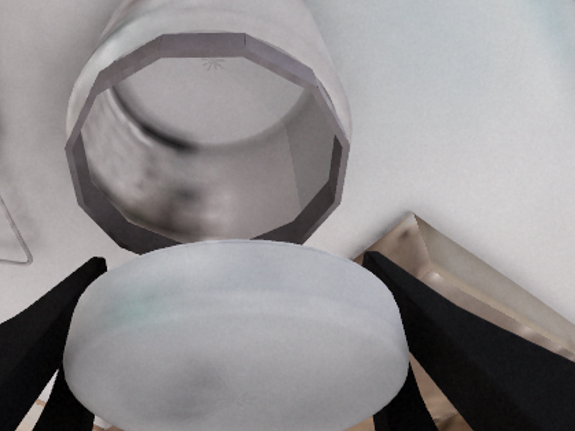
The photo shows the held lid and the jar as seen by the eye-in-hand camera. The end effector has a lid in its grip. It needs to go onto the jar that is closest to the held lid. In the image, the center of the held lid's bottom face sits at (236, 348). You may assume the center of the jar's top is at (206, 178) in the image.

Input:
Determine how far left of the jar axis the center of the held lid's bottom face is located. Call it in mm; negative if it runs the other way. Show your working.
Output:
Leading end at (236, 348), jar at (206, 178)
Gap along the axis ≈ 22.9 mm
Pushed straight on, it lands at (234, 259)
Its miss has a component of 28.7 px right
Scale that way ≈ 4.97 px/mm
Offset = 28.7 / 4.97 = 5.8 mm
Answer: -5.8
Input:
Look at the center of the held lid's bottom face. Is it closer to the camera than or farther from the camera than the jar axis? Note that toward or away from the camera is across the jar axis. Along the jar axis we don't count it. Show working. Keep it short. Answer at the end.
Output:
Leading end at (236, 348), jar at (206, 178)
Gap along the axis ≈ 22.9 mm
Pushed straight on, it lands at (234, 259)
Its miss has a component of 80.0 px farther from the camera
Scale that way ≈ 3.54 px/mm
Offset = 80.0 / 3.54 = 22.6 mm
Answer: farther
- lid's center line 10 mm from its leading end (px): (236, 395)
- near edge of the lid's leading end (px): (241, 238)
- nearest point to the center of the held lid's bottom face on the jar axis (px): (202, 271)
